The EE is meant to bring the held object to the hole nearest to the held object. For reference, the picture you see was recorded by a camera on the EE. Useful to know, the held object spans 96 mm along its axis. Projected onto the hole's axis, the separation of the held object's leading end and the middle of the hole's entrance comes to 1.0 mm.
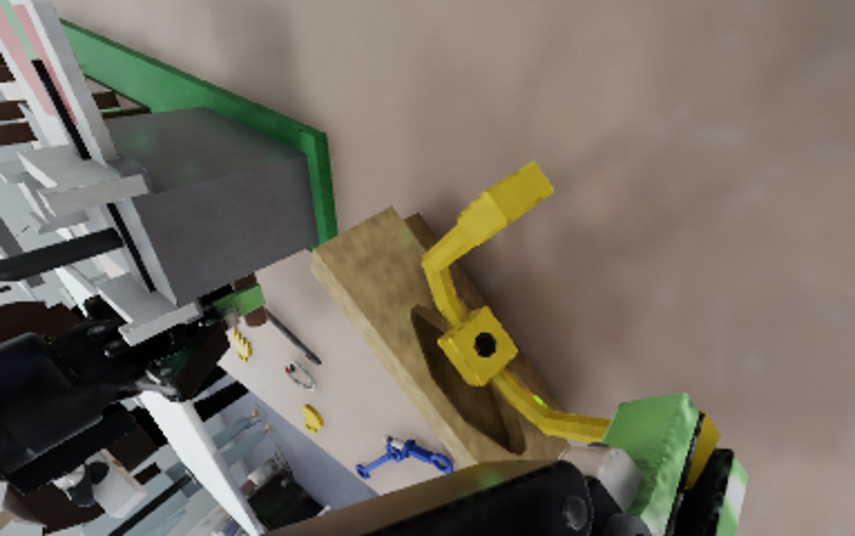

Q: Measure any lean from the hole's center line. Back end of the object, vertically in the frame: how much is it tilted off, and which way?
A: 2°, down
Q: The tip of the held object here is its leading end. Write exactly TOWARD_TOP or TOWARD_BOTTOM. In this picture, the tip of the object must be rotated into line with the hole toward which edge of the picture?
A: TOWARD_BOTTOM
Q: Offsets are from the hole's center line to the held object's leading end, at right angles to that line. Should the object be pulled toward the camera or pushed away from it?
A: pulled
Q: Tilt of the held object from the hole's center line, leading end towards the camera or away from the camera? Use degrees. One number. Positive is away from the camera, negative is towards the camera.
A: -1
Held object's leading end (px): (471, 347)
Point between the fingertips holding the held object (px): (678, 437)
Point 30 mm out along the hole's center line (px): (497, 378)
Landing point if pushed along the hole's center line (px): (470, 347)
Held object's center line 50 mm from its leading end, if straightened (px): (522, 333)
